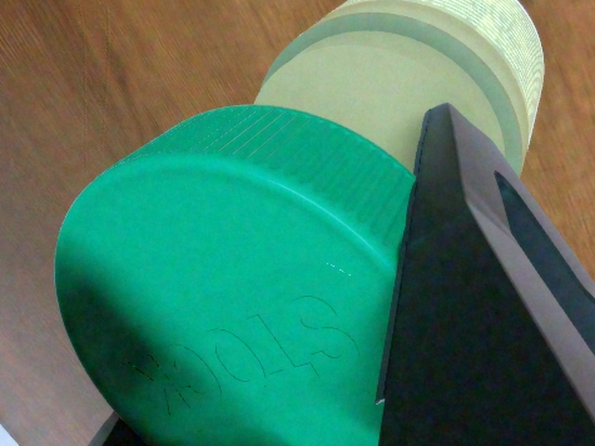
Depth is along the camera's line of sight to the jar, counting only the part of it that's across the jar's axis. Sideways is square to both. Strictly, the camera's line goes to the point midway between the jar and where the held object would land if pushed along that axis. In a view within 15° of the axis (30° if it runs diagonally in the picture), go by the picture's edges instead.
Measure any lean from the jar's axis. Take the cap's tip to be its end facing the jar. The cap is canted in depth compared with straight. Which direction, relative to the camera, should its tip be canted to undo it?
Toward the camera
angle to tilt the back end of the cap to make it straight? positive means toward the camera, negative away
-7°
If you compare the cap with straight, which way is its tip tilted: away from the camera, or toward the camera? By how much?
Away from the camera, 7 degrees
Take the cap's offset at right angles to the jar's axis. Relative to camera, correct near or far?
Near
